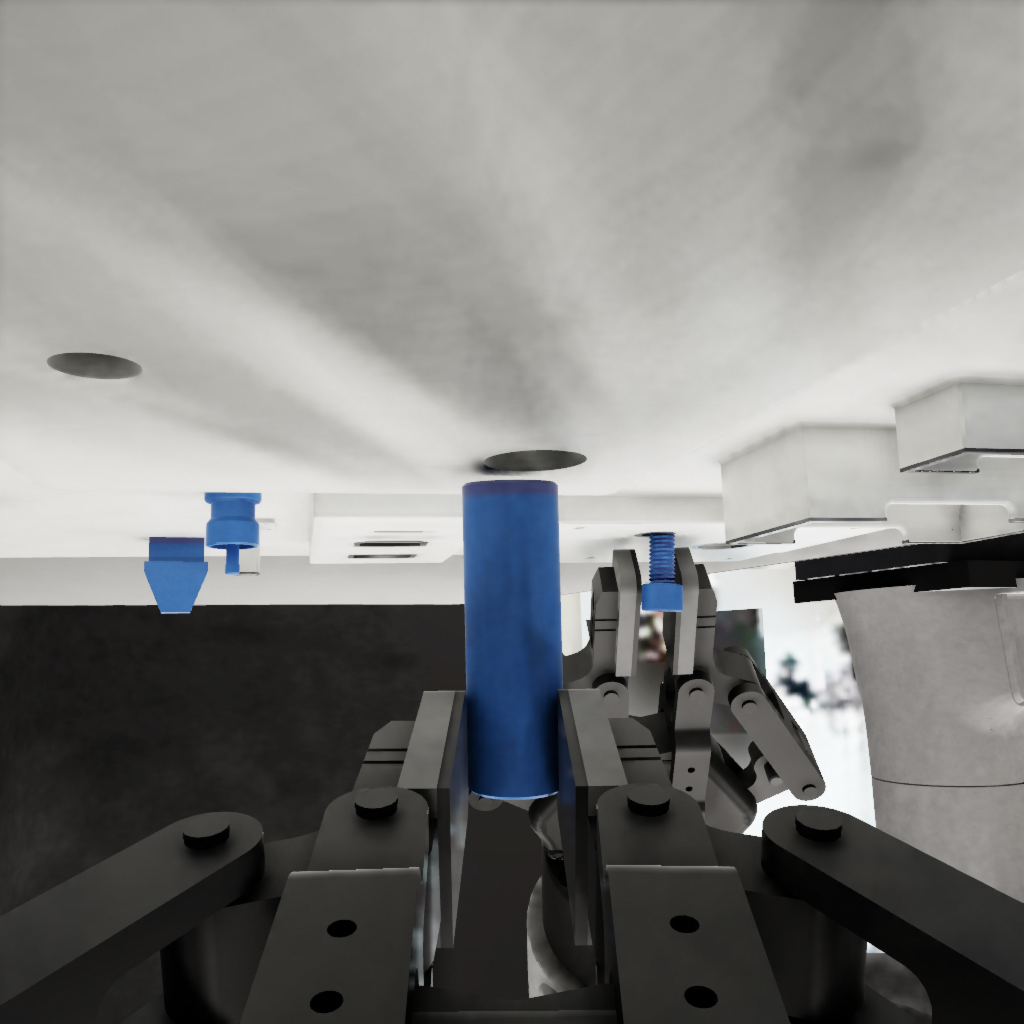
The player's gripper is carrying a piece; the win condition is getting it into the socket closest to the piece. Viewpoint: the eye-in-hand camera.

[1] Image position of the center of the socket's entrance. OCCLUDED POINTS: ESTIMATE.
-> (535, 461)
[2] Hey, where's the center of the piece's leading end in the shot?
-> (509, 483)
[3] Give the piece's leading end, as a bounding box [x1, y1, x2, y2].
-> [462, 479, 557, 486]
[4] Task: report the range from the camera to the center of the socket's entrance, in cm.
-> 15.4 cm
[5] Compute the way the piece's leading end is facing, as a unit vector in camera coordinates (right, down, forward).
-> [-0.02, -1.00, 0.05]
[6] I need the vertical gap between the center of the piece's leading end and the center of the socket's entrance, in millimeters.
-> 3
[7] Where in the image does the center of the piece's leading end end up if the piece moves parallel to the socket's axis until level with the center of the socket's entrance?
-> (509, 466)
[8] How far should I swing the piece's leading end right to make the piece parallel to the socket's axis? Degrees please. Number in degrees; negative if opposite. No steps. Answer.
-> -1
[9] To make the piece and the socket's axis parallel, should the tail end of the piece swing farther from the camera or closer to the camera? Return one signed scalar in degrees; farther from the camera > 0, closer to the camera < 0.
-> -6
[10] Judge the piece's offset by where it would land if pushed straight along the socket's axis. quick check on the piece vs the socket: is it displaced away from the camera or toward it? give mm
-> away from the camera, 3 mm
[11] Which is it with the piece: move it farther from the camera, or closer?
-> Move it closer to the camera, 3 mm.
